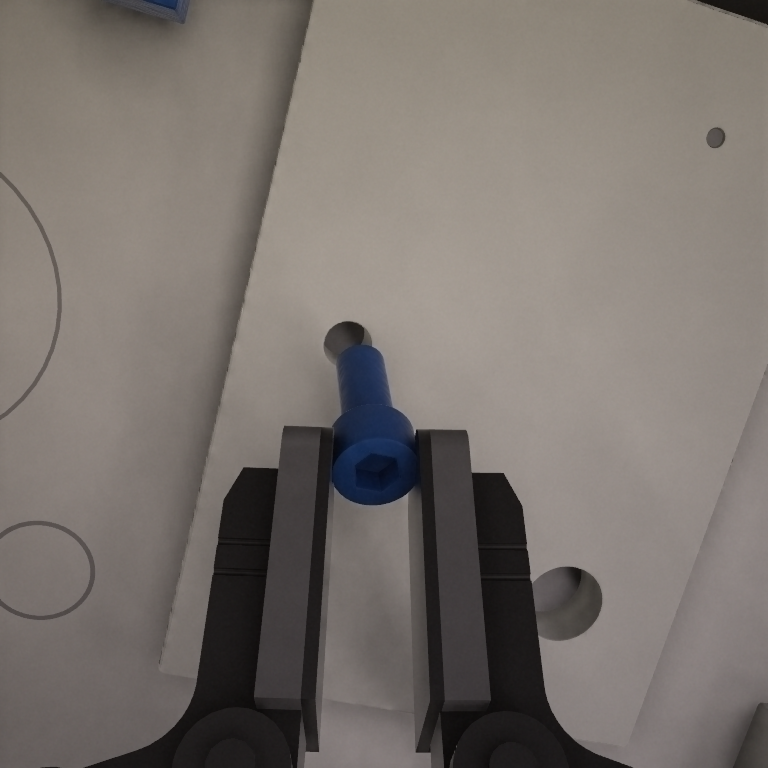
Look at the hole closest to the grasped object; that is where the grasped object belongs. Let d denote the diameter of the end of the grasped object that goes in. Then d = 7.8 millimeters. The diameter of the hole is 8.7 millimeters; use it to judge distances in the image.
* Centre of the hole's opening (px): [347, 345]
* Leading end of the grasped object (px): [360, 363]
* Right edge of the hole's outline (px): [371, 344]
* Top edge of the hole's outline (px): [347, 321]
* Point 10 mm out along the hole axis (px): [352, 356]
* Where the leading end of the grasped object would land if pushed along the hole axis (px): [348, 336]
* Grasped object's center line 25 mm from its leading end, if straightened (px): [378, 404]
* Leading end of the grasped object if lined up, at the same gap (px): [359, 373]
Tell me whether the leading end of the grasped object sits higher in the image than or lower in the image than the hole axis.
Higher
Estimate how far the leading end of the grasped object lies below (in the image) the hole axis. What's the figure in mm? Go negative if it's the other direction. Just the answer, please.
-2
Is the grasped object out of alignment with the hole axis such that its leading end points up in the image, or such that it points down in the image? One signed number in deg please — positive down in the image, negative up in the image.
-21
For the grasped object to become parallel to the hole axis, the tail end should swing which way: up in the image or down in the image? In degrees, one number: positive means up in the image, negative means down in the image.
21
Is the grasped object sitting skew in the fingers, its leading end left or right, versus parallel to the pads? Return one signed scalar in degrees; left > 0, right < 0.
5
